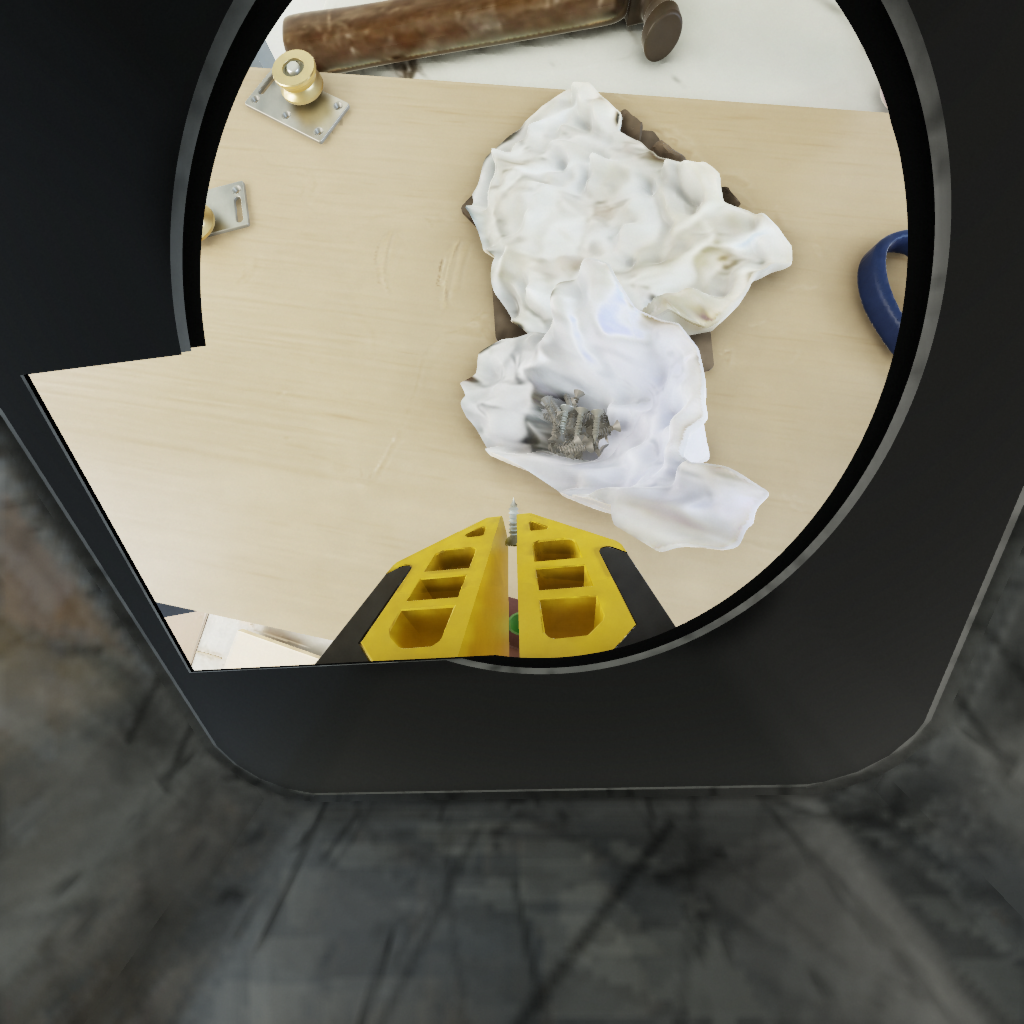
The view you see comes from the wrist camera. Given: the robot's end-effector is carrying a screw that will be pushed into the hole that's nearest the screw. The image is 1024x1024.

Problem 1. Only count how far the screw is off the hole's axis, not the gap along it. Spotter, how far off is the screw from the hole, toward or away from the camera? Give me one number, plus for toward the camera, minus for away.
-5.4 mm
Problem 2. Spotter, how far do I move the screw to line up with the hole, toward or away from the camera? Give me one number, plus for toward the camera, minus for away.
+5.4 mm
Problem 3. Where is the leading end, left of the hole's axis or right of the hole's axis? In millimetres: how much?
2.4 mm left
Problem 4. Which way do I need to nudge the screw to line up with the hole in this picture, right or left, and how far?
Right, 2.4 mm
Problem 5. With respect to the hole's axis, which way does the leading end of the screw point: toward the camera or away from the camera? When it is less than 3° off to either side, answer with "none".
Toward
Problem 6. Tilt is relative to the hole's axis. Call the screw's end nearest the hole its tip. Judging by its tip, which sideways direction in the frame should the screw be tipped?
Right
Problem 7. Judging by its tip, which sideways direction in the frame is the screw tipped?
Left
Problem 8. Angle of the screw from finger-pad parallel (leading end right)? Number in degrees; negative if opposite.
-7
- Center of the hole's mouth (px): (524, 622)
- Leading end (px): (513, 545)
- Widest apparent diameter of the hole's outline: 30 px
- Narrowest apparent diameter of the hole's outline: 21 px
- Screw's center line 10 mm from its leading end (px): (513, 516)
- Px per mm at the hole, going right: 2.8
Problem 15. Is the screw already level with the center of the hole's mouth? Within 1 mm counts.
No
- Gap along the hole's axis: 28.9 mm
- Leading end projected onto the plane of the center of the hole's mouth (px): (517, 613)
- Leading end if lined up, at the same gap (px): (521, 552)
